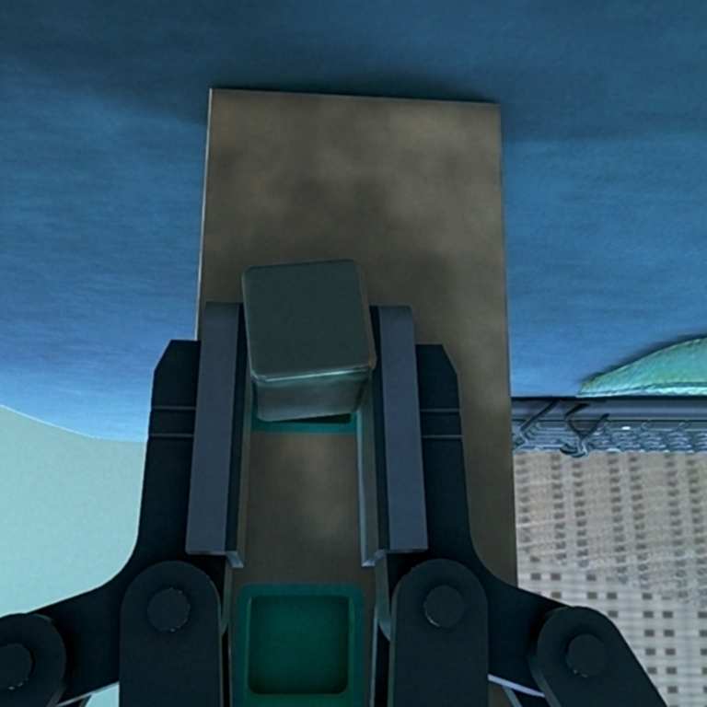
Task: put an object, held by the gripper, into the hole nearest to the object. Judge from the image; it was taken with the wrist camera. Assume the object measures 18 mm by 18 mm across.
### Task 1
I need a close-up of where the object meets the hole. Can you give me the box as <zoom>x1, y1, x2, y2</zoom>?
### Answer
<zoom>170, 250, 420, 500</zoom>
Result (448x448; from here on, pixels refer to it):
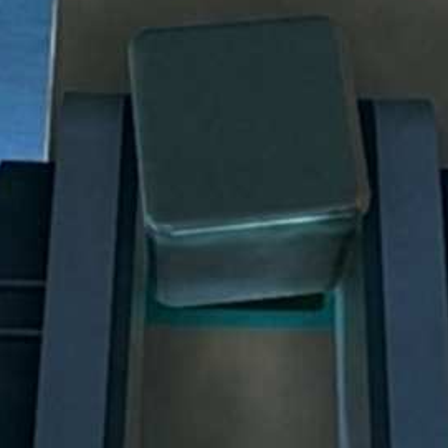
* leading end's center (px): (239, 211)
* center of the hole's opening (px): (245, 220)
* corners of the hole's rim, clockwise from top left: (158, 131), (335, 136), (333, 312), (150, 308)
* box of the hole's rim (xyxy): [150, 131, 335, 312]
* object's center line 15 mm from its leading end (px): (245, 153)
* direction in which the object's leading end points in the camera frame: [-0.09, 0.35, 0.93]

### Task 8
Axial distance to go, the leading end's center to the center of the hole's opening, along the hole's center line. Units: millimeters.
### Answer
Can't tell exactly when looking along the axis: about 2 to 18 mm. A side view would help.
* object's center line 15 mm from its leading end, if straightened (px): (242, 174)
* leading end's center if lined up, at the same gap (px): (247, 189)
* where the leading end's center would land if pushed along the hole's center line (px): (238, 240)

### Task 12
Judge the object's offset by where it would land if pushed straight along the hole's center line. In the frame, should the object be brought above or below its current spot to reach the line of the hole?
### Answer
Above

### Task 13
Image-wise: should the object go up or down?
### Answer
Up

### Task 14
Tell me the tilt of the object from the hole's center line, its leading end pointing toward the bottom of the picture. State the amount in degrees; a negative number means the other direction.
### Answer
7

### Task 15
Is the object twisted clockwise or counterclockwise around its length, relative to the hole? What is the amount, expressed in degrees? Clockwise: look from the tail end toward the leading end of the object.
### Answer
8° counterclockwise

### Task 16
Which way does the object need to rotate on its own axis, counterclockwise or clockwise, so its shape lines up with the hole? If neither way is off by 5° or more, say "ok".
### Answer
clockwise

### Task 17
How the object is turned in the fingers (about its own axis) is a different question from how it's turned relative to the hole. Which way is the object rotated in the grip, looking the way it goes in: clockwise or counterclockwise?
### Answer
counterclockwise

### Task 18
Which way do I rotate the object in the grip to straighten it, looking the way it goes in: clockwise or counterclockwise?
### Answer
clockwise
